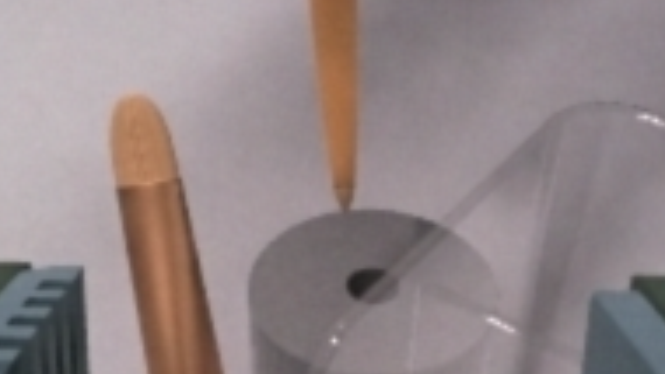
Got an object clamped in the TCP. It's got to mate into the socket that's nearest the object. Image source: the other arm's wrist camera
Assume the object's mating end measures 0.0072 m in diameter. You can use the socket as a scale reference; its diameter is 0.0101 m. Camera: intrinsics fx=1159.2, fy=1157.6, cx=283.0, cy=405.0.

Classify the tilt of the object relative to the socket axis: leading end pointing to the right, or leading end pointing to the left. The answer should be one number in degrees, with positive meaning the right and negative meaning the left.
6
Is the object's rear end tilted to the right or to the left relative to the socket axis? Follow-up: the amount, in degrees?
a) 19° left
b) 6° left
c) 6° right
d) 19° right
b
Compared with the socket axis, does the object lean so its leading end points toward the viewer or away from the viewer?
toward
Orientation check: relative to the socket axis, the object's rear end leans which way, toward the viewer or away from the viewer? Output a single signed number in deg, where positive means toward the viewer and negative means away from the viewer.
-6
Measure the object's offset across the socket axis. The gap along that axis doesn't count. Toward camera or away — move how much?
1.7 mm away from the camera.
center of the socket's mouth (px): (372, 285)
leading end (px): (345, 214)
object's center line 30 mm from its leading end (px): (335, 50)
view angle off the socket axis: 48°
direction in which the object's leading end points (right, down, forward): [0.09, 0.75, 0.65]
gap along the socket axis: 17.6 mm
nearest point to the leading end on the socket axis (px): (379, 210)
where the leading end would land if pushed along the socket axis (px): (341, 290)
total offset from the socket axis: 6.0 mm
